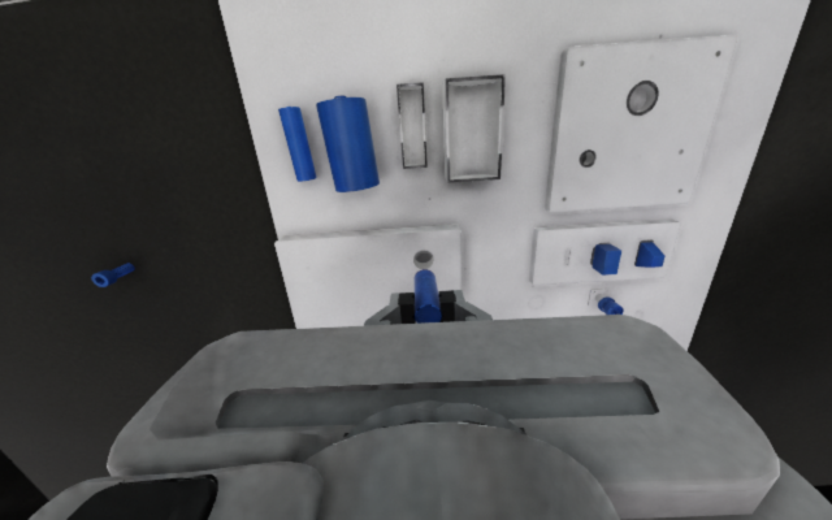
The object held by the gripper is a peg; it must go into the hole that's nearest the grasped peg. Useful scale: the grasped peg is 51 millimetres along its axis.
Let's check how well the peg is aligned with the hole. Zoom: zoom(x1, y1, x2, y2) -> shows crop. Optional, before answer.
zoom(380, 210, 510, 340)
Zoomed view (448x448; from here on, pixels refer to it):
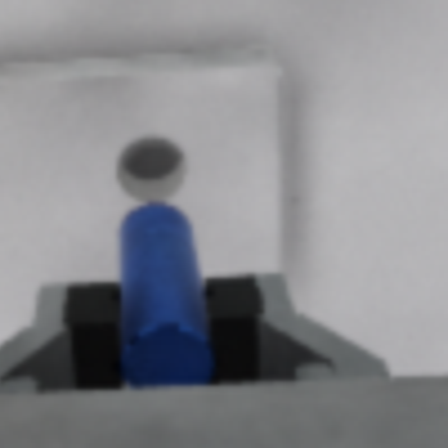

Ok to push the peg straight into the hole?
Not yet. Shift the peg 2.1 mm toward the viewer. Then guide it straight in.
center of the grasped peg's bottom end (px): (155, 235)
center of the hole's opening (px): (151, 170)
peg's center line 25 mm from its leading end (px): (161, 291)
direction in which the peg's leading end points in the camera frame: [-0.01, -0.37, 0.93]

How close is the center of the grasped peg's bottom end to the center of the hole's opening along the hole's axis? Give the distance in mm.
Unclear at this size: roughly 10 to 35 mm. A closer look would settle it.
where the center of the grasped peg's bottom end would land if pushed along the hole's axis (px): (151, 178)
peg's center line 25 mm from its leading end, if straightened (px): (160, 292)
